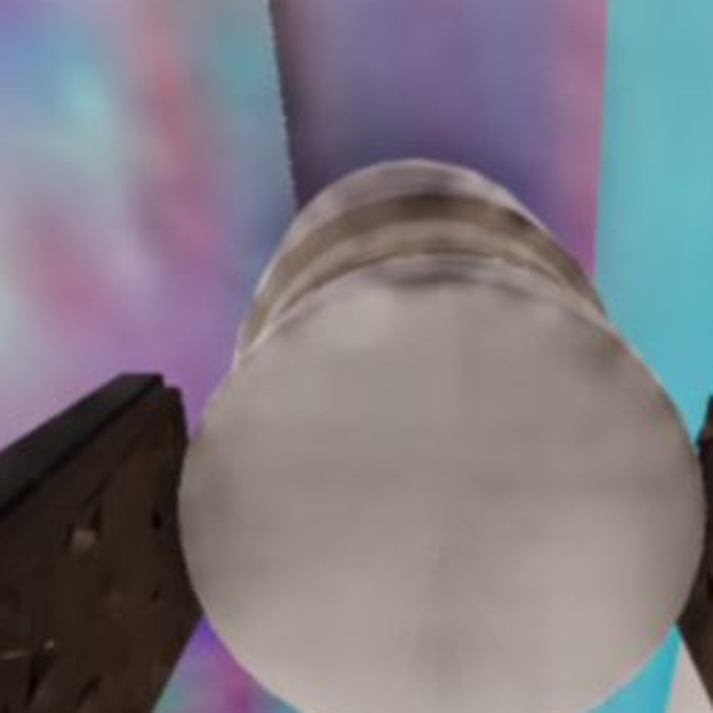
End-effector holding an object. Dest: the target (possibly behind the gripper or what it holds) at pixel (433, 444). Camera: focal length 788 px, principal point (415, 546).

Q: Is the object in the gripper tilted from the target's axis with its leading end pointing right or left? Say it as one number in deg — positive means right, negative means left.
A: 4

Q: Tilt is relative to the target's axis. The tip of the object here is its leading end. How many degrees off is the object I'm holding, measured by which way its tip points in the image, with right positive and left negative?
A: 4°

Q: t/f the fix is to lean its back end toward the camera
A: false

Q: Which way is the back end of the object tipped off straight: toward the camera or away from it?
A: The back end is tipped toward the camera.

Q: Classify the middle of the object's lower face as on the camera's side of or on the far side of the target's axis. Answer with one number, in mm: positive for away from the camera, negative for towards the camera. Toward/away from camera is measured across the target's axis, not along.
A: 2

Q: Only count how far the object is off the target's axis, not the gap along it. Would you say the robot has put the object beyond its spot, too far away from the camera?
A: Yes

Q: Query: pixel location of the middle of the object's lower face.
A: (440, 487)

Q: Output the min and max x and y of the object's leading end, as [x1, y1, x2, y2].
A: [218, 252, 667, 667]

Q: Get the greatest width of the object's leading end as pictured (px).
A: 450

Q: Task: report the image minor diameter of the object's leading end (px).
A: 414

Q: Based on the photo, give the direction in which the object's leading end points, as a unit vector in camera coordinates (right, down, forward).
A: [0.04, -0.47, 0.88]

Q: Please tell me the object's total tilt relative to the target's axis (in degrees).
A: 6
